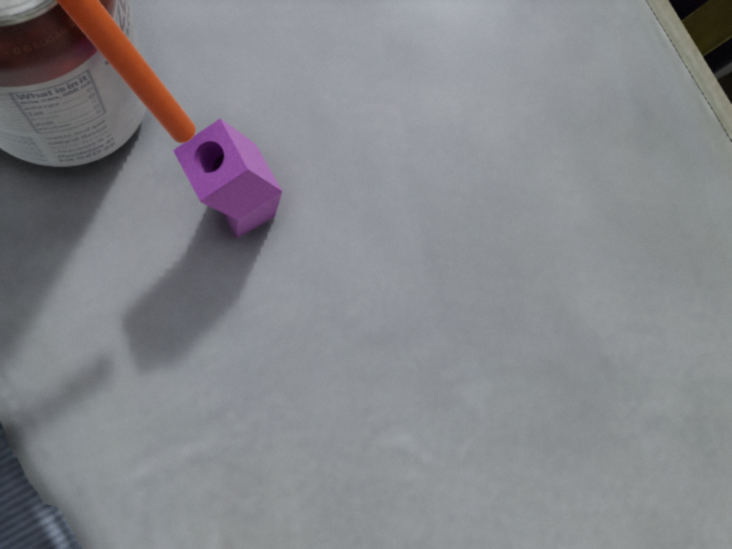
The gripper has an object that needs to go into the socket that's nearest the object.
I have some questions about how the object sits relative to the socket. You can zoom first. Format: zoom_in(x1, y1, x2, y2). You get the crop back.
zoom_in(130, 80, 260, 210)
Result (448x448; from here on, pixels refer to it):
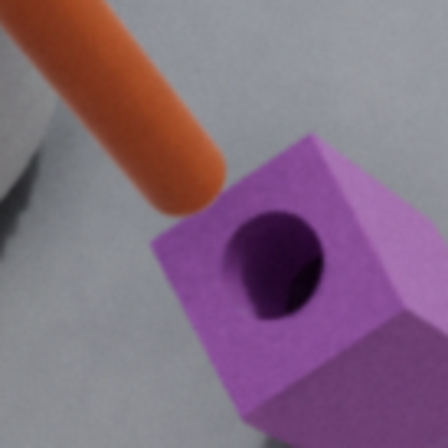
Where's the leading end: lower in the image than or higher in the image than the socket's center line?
higher
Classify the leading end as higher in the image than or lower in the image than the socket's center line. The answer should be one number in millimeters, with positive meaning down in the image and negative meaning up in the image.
-3
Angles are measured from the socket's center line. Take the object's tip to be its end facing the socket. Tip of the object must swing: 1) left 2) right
2
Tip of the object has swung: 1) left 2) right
1
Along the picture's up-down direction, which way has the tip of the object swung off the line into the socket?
Downward
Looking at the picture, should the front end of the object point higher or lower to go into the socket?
higher
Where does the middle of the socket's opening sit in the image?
[272, 265]
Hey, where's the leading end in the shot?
[186, 179]
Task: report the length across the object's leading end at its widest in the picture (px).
90 px
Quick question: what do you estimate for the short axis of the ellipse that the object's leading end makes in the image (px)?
72 px
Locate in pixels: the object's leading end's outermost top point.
[192, 140]
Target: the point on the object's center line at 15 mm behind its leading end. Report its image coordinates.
[115, 90]
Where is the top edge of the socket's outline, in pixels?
[273, 211]
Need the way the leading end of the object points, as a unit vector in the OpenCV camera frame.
[0.21, 0.35, 0.91]
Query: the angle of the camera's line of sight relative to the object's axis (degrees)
39°
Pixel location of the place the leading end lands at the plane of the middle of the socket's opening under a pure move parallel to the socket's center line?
[271, 233]
